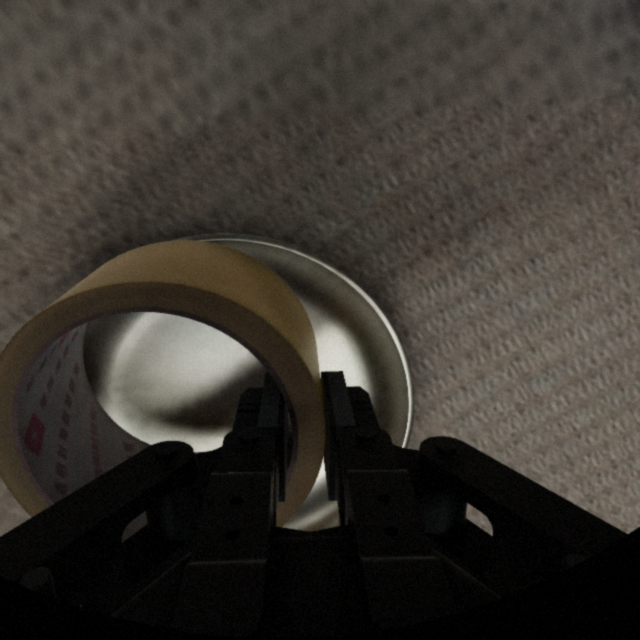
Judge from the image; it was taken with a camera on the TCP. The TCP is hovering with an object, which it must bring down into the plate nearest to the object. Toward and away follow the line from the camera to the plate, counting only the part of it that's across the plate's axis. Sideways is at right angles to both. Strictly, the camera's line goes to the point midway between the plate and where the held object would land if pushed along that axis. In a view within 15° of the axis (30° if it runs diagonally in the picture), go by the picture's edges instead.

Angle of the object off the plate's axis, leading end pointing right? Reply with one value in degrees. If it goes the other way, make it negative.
-1
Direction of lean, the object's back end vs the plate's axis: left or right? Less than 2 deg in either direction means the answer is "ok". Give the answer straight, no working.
ok
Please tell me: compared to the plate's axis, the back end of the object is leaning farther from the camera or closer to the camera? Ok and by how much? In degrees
Closer, 1 deg
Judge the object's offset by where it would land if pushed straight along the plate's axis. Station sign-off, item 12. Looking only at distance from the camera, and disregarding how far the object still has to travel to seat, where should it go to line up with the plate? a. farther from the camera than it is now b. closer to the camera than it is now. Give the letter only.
a
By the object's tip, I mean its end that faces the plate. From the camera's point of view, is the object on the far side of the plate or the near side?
The near side
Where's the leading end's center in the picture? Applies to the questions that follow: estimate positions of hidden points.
(189, 362)
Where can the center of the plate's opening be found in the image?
(233, 414)
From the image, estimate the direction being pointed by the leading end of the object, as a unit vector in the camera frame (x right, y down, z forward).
[-0.05, -0.33, 0.94]
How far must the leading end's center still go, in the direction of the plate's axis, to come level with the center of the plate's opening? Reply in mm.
3.2 mm
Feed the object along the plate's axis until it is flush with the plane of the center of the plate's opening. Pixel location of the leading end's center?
(191, 359)
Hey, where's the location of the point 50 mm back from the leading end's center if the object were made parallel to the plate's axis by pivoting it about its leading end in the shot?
(155, 435)
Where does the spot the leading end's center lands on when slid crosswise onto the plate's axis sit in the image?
(232, 418)
